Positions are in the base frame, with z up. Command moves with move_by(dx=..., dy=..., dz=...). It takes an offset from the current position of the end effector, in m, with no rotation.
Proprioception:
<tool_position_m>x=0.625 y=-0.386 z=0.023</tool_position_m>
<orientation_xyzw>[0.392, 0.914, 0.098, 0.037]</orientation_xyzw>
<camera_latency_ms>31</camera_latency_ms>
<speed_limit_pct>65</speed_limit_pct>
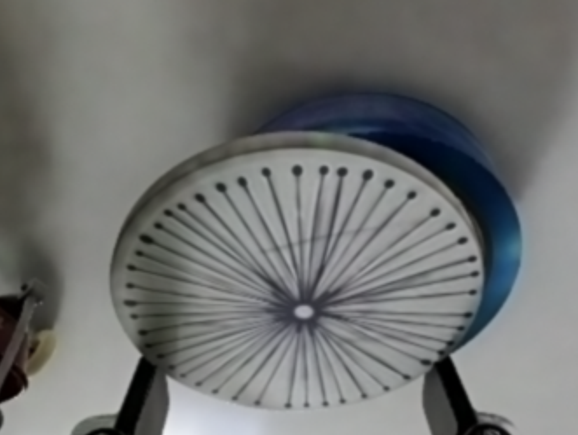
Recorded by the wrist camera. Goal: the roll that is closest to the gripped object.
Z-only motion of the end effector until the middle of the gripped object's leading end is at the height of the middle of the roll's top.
move_by(dx=0.000, dy=0.000, dz=-0.010)
